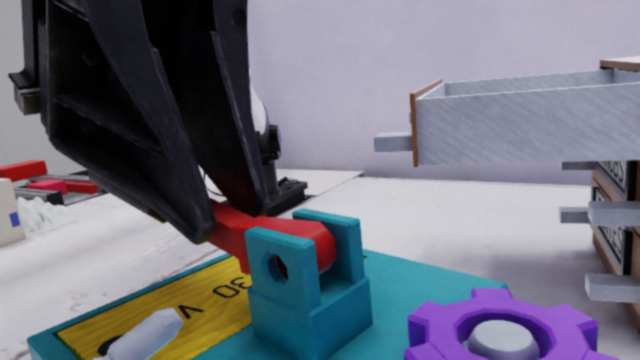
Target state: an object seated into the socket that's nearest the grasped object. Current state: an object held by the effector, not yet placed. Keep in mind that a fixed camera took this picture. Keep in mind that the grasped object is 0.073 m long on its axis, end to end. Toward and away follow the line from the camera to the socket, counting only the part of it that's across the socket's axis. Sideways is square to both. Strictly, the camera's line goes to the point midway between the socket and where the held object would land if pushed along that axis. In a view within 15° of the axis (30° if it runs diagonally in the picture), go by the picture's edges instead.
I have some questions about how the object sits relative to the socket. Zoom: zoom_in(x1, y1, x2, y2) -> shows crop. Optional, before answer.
zoom_in(70, 140, 290, 360)
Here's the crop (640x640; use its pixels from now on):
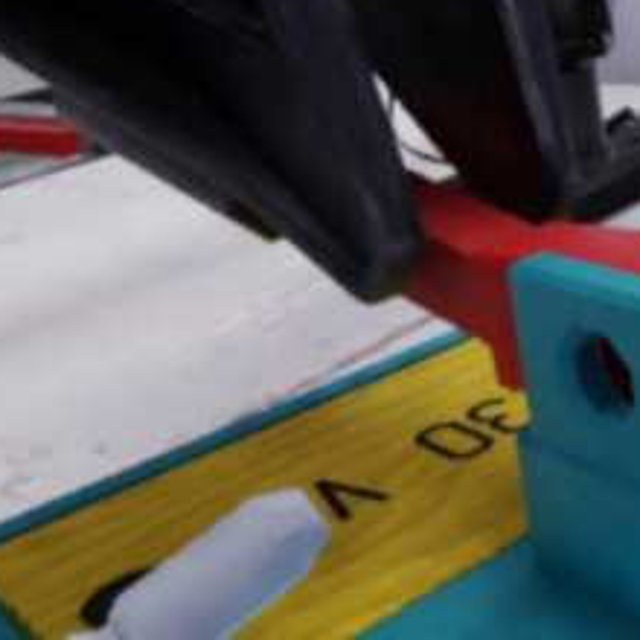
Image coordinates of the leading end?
[314, 507]
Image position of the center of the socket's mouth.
[595, 380]
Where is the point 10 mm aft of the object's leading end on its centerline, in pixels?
[216, 583]
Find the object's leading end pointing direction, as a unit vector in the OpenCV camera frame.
[0.73, -0.54, 0.41]
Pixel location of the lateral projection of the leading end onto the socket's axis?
[319, 518]
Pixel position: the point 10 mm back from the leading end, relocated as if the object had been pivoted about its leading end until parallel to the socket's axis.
[209, 559]
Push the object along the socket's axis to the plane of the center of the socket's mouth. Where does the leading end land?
[590, 372]
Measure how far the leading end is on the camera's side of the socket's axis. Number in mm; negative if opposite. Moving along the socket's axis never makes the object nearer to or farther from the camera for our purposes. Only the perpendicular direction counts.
-0.2
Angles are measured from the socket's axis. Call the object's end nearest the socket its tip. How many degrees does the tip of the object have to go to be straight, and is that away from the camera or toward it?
20.0°, away from the camera
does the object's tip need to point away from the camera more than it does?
yes
